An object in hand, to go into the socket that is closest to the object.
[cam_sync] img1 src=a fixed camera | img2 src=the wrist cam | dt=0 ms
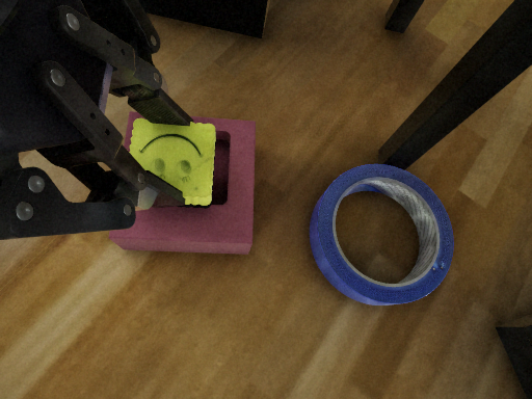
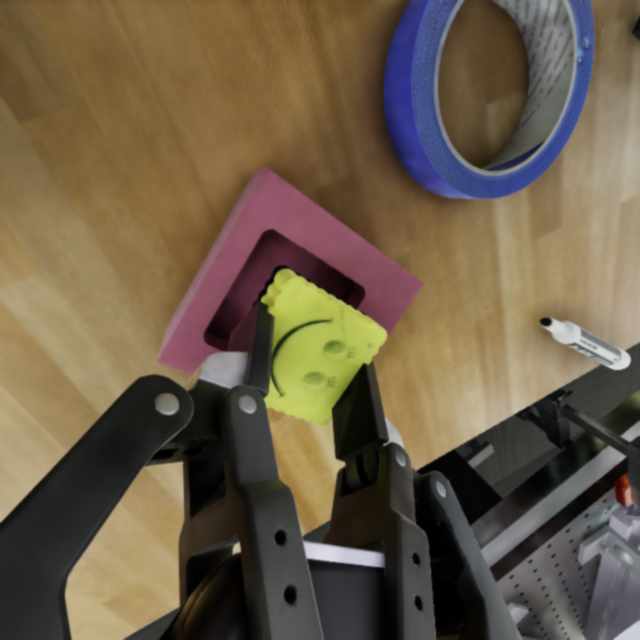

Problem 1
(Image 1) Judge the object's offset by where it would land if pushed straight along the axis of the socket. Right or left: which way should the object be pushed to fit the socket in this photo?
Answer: It should be pushed to the right.

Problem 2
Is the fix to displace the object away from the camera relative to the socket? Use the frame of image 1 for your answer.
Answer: Yes

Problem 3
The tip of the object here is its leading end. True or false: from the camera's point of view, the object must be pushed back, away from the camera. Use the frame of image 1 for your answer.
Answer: True
